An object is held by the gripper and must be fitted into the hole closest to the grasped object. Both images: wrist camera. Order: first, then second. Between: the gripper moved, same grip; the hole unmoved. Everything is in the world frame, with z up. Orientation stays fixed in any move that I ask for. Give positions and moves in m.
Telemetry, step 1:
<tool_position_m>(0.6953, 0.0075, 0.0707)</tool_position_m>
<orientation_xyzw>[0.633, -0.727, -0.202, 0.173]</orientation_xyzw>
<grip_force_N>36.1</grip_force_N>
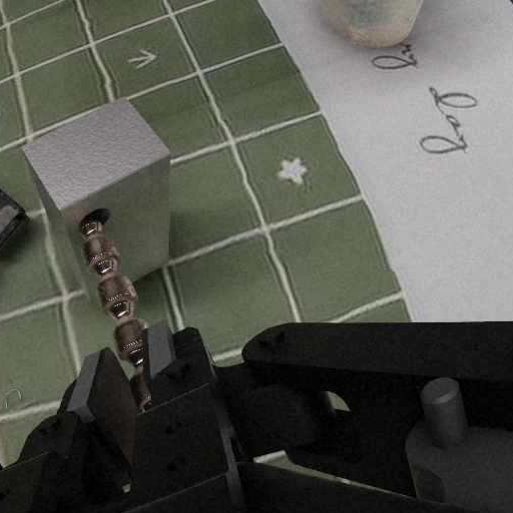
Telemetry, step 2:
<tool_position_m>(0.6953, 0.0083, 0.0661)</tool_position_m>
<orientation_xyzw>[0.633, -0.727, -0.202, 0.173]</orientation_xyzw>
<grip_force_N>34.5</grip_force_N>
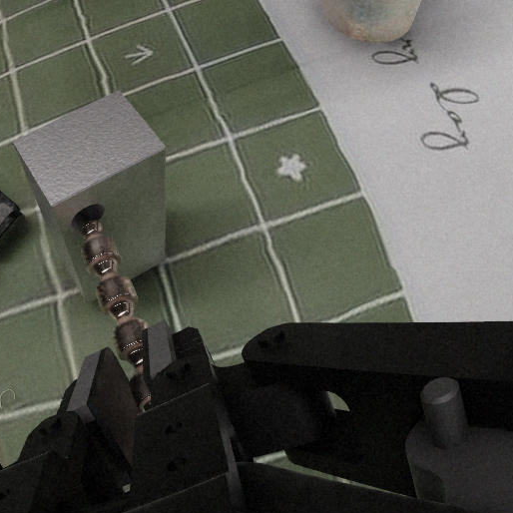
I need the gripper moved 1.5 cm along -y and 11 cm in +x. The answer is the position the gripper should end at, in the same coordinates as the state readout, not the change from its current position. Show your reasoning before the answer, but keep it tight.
Now at (0.6953, 0.0083, 0.0661)
Move by (0.1100, -0.0150, 0.0000)
x: 0.6953 + 0.1100 = 0.8053
y: 0.0083 - 0.0150 = -0.0067
z: 0.0661 + 0.0000 = 0.0661
Answer: (0.8053, -0.0067, 0.0661)
